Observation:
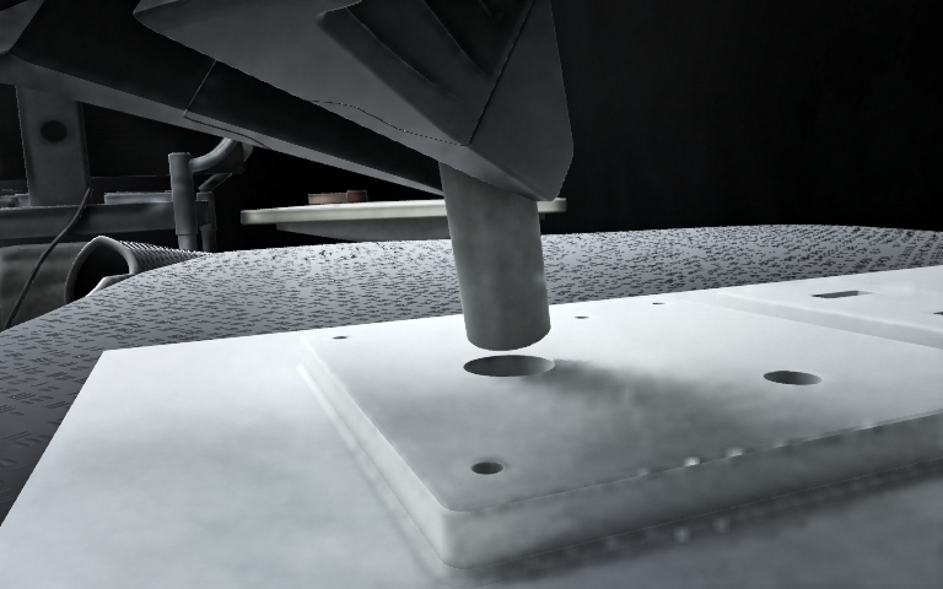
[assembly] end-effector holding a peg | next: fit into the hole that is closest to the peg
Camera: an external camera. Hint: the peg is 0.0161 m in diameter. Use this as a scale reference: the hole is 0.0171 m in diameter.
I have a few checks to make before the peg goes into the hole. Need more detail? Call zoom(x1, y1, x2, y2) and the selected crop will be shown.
zoom(330, 120, 630, 420)
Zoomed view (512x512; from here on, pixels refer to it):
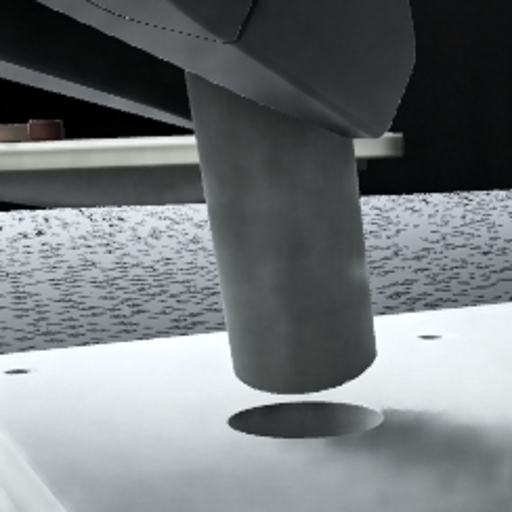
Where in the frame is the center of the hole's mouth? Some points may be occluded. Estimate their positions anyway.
(305, 418)
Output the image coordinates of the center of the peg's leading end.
(305, 362)
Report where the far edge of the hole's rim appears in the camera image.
(304, 400)
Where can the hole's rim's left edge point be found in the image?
(228, 420)
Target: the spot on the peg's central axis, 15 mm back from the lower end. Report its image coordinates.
(288, 237)
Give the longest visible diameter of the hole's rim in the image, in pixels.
154
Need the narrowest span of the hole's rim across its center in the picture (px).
37
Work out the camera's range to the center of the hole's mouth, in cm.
13.7 cm
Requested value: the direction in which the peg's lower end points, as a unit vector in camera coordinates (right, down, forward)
[0.14, 0.91, 0.38]
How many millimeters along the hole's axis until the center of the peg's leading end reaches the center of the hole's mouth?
6.2 mm
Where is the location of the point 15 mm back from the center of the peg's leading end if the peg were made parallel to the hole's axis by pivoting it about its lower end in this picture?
(301, 228)
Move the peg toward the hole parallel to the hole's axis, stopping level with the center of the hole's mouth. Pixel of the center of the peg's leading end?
(306, 416)
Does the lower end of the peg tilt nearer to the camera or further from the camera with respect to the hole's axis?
further
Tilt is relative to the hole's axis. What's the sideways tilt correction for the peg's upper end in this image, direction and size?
Right, 5°
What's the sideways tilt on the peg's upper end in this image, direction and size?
Left, 5°
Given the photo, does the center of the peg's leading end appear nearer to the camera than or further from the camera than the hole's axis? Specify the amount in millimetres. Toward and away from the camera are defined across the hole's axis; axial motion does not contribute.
0.5 mm further
